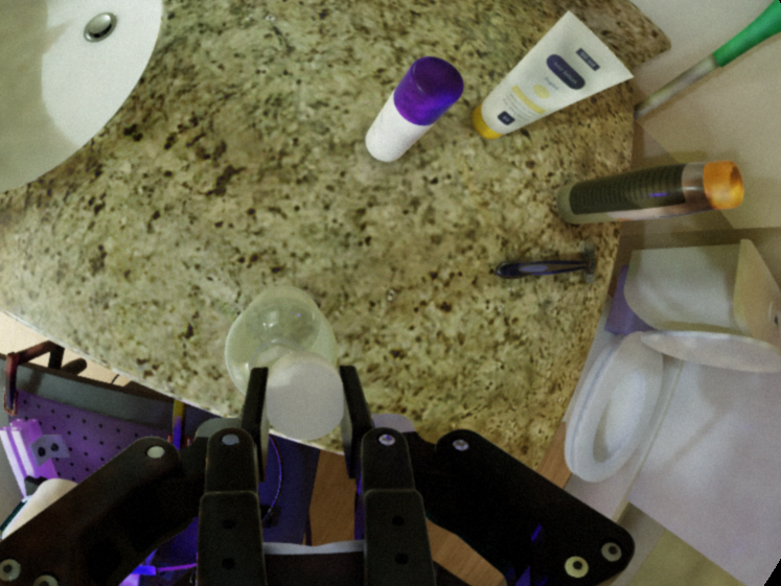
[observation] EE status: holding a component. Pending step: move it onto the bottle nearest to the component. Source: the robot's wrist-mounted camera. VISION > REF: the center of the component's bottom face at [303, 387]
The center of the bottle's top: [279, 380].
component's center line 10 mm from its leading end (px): [304, 395]
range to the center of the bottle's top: 15.7 cm
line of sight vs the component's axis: 17 degrees
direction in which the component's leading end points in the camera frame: [-0.05, -0.02, 1.00]
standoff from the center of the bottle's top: 15.4 mm
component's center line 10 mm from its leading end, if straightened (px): [304, 396]
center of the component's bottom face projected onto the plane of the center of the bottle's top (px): [301, 375]

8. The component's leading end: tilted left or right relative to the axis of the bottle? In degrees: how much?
0 degrees

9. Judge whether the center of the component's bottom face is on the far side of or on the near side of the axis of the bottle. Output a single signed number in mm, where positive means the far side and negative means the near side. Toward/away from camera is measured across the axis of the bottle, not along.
-2.2

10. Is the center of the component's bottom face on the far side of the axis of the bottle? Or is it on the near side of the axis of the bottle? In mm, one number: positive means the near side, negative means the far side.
2.2

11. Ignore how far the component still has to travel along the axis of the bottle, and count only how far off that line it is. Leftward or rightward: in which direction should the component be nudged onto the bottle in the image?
Leftward

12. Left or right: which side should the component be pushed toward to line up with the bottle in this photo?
left
